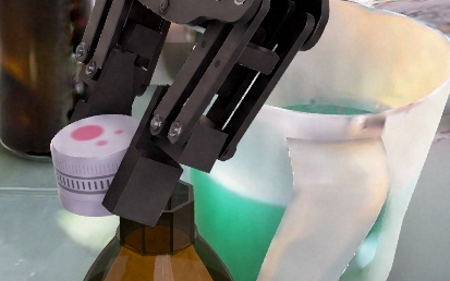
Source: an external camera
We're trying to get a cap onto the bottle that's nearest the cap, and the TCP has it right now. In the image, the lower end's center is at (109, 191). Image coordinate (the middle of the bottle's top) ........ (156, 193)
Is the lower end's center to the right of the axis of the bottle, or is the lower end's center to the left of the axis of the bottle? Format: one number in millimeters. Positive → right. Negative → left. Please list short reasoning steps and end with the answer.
Lower end at (109, 191), bottle at (156, 193)
Gap along the axis ≈ 3.8 mm
Pushed straight on, it lands at (109, 203)
Its miss has a component of 47.4 px left
Scale that way ≈ 3.41 px/mm
Offset = 47.4 / 3.41 = 13.9 mm
=> -13.9
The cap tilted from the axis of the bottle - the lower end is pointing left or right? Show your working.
Lower end at (109, 191)
10 mm back along its center line: (103, 161)
If it were straight, that would be at (108, 161)
The difference has a component of 4.5 px left
At about 3.48 px/mm, that's 4.5 / 3.48 = 1.3 mm
Its tail end leans asin(1.3 / 10) = 7° that way, so its lower end points right
=> Right
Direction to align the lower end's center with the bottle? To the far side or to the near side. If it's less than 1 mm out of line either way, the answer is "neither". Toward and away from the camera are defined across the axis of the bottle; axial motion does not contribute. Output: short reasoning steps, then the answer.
Lower end at (109, 191), bottle at (156, 193)
Gap along the axis ≈ 3.8 mm
Pushed straight on, it lands at (109, 203)
Its miss has a component of 8.3 px to the near side
Scale that way ≈ 1.68 px/mm
Offset = 8.3 / 1.68 = 4.9 mm
=> Far side
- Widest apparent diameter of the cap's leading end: 100 px
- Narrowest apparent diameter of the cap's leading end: 47 px
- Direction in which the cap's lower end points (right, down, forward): [0.15, 0.88, 0.46]
